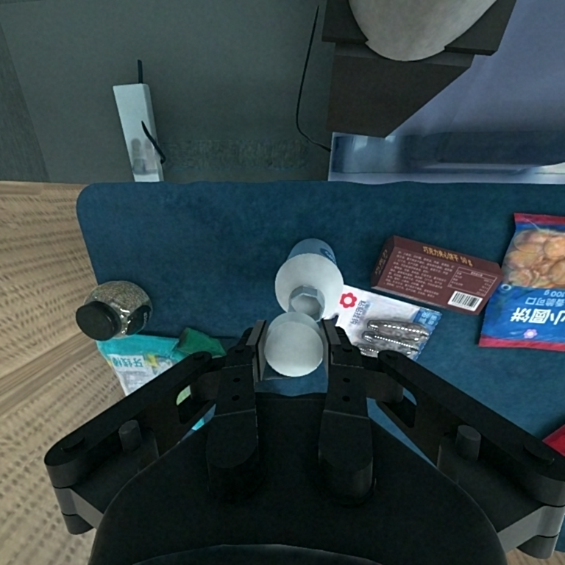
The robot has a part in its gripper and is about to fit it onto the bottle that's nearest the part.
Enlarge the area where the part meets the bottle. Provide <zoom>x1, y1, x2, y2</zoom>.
<zoom>230, 270, 340, 380</zoom>
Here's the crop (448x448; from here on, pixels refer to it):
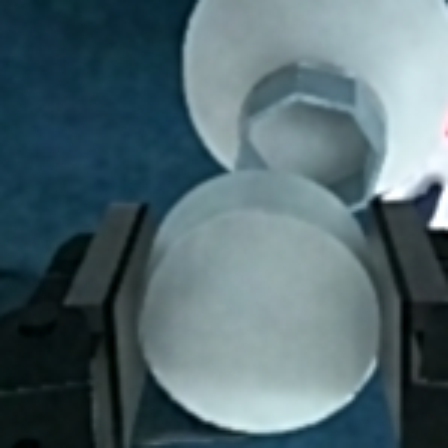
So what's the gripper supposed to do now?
Tilt the part's back end 4.8° left and 11.4° away from the camera, pivoting on its leading end. Shift the part 5.5 mm right. Then push it straight on.
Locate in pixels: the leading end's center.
(260, 275)
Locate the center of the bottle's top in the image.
(308, 162)
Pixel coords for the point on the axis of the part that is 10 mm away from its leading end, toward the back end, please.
(260, 303)
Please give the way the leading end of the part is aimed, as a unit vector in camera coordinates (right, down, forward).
[0.05, -0.19, 0.98]
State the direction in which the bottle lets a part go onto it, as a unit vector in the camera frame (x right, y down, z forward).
[0.15, -0.36, 0.92]
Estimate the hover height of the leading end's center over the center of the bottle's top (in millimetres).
38.7 mm
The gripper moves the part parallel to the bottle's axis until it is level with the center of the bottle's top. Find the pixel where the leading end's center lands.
(280, 162)
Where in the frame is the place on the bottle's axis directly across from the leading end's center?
(294, 276)
